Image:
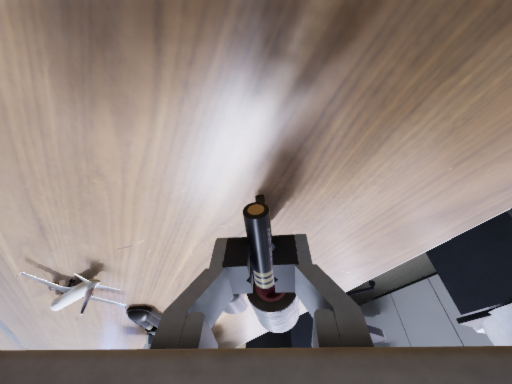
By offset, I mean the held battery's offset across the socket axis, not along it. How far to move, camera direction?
5.8 mm away from the camera.
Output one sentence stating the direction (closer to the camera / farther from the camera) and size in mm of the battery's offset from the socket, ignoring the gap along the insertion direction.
The battery is 5.8 mm closer to the camera.
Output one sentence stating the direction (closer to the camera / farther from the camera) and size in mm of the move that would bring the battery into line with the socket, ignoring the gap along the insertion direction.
Move it 5.8 mm farther from the camera.
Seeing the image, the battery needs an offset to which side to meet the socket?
The right
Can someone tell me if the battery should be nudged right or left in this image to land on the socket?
It should be nudged right.
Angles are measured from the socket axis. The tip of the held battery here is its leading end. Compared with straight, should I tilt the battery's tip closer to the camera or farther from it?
Farther from the camera.
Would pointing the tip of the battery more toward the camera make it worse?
Yes
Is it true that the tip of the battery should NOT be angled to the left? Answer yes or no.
yes
